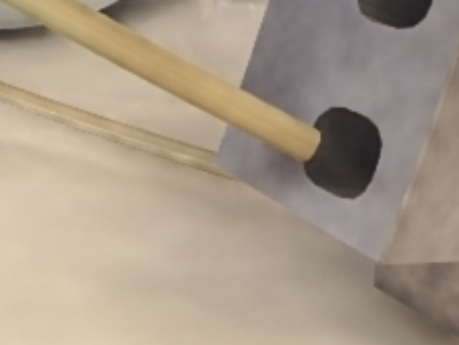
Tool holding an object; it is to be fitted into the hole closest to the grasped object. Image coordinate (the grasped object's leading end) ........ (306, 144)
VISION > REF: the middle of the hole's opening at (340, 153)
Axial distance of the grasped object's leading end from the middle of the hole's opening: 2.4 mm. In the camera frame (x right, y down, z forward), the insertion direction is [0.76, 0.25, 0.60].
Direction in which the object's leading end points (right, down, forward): [0.81, 0.48, 0.35]
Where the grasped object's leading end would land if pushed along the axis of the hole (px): (319, 146)

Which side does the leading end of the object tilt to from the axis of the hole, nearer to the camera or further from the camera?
Nearer

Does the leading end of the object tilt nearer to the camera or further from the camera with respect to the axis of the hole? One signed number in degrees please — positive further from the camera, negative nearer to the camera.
-13

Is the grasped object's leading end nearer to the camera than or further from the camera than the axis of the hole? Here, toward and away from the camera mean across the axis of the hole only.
Further

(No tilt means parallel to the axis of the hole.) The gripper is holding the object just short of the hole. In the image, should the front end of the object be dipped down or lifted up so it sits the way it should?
up
